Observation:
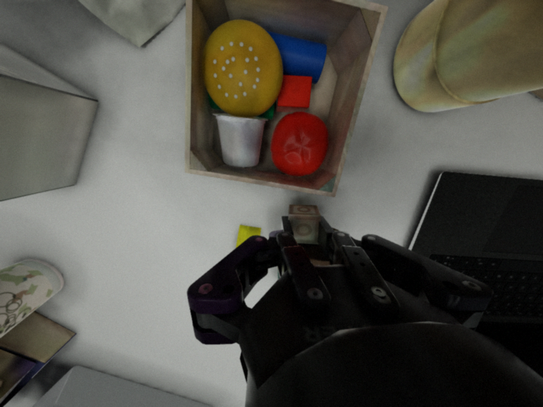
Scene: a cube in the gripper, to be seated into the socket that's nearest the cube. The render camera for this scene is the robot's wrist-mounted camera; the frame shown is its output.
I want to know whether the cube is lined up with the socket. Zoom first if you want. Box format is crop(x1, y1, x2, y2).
crop(240, 150, 350, 260)
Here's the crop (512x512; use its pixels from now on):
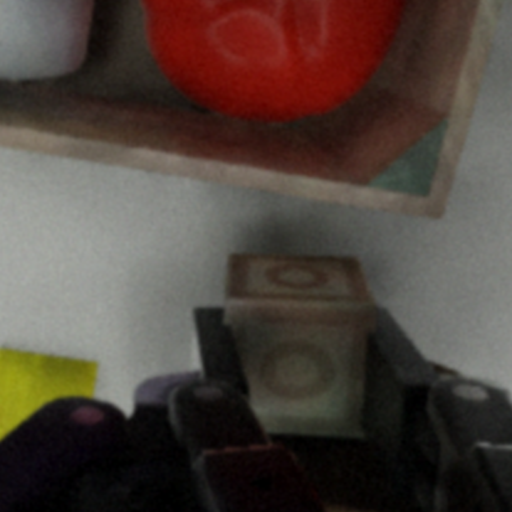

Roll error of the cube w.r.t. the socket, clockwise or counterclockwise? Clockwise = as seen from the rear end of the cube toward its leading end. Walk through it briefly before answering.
Across its leading end, its midline runs from (223, 396) to (357, 404)
Matched to the socket, that would run from (223, 400) to (356, 400)
So it's rolled about 7° clockwise
=> clockwise

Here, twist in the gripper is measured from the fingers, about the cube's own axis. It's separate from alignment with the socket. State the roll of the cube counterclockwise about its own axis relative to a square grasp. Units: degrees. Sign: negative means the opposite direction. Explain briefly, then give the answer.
Across its leading end, its midline runs from (223, 396) to (357, 404)
Square in the fingers, that would run from (223, 401) to (356, 399)
So it's rolled about 7° clockwise
=> -7

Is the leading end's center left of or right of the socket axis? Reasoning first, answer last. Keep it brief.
Leading end at (289, 400), socket at (356, 412)
Gap along the axis ≈ 2.4 mm
Pushed straight in, it lands at (289, 410)
Its miss has a component of 67.6 px left
Scale that way ≈ 4.7 px/mm
Offset = 67.6 / 4.7 = 14.4 mm
=> left
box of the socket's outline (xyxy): [277, 379, 450, 451]
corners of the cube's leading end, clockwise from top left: (225, 367), (349, 373), (367, 440), (220, 431)
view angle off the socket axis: 61 deg
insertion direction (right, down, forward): [0.00, 0.95, 0.32]
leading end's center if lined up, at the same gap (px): (357, 402)
